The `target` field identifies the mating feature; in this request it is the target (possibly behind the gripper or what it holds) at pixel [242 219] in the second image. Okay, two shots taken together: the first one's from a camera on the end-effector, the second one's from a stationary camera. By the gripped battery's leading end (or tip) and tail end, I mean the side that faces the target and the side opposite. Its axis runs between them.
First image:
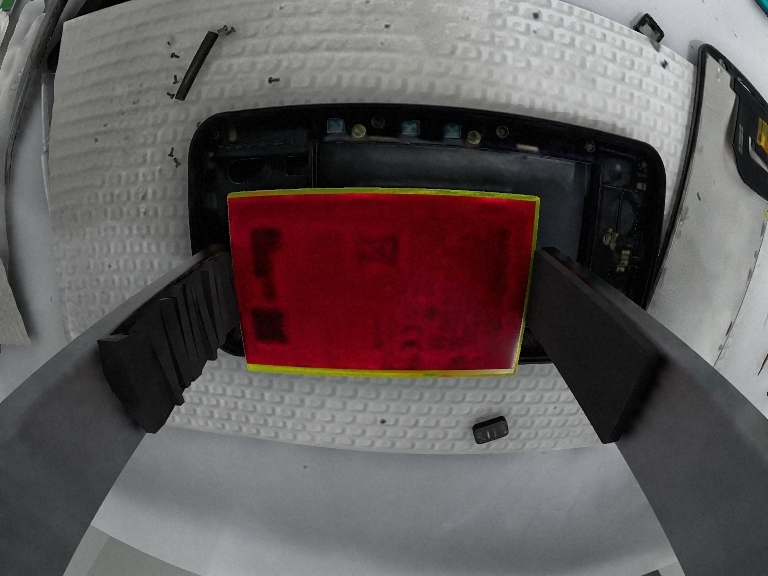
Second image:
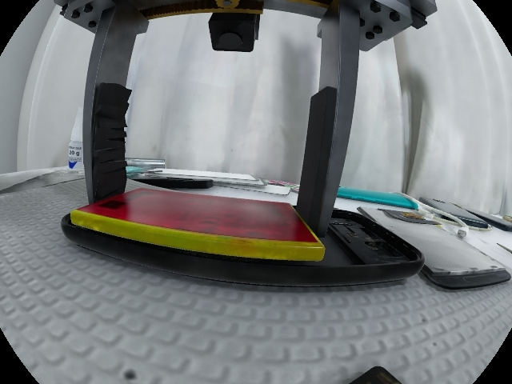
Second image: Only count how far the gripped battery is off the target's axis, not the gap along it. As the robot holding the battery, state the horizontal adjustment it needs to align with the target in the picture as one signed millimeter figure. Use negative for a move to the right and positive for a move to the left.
-18 mm

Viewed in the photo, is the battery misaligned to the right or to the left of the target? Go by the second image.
Left

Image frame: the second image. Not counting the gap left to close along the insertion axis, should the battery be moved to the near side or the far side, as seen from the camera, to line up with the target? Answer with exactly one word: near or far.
far
